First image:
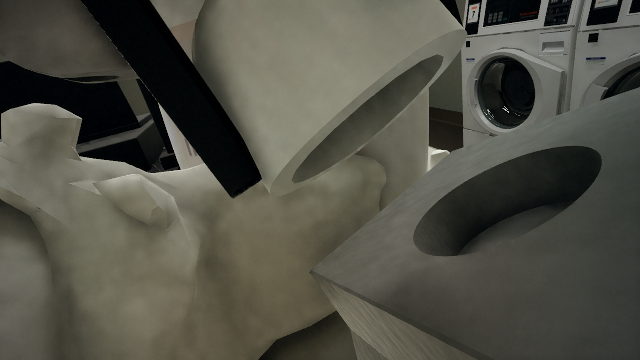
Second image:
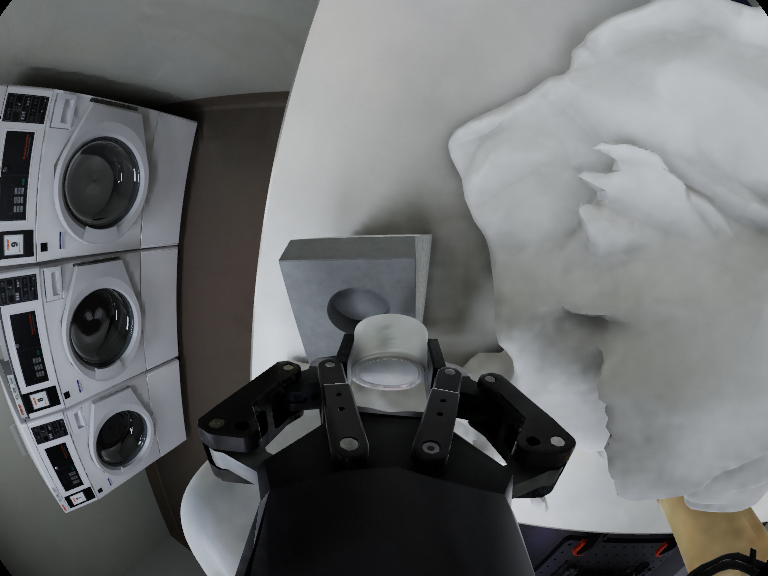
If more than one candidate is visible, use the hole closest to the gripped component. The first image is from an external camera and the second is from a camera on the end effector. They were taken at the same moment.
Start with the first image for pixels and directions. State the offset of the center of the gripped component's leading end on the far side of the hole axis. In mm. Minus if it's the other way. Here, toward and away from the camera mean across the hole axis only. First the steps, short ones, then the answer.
The first image: leading end at x=365, y=129, hole at x=490, y=198
The second image: leading end at x=391, y=336, hole at x=358, y=313
Let g be the gap along the axis, d the offset away from the first image's camera, and s the offset to the right in the first image
s ≈ -13.2 mm
In the first image it looks 21.6 mm out along the axis: 0.93 g + 0.36 d + 0.03 s = 21.6
In the second image it looks 10.3 mm out along the axis: 0.67 g + 0.68 d - 0.3 s = 10.3
Solving: g = 32.4 mm, d = -22.6 mm
Final answer: -22.6
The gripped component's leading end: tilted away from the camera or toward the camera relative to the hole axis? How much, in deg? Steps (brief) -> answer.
Leading end at x=365, y=129
20 mm back along its center line: x=302, y=52
If it were straight, that would be at x=304, y=42
The difference has a component of 4.7 px away from the camera
At about 1.73 px/mm, that's 4.7 / 1.73 = 2.7 mm
Its rear end leans asin(2.7 / 20) = 8° that way, so its leading end points toward the camera
Final answer: 8° toward
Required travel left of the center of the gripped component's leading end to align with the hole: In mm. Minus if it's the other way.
-13.2
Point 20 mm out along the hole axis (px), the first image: x=445, y=133
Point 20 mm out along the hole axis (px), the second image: x=355, y=333
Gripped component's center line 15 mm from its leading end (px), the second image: x=390, y=357
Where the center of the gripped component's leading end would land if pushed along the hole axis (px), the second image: x=392, y=301
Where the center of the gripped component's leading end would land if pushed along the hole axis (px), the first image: x=459, y=265
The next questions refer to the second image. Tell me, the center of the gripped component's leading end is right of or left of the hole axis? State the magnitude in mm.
22.3 mm right
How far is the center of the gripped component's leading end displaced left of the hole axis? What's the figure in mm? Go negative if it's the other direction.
-22.3
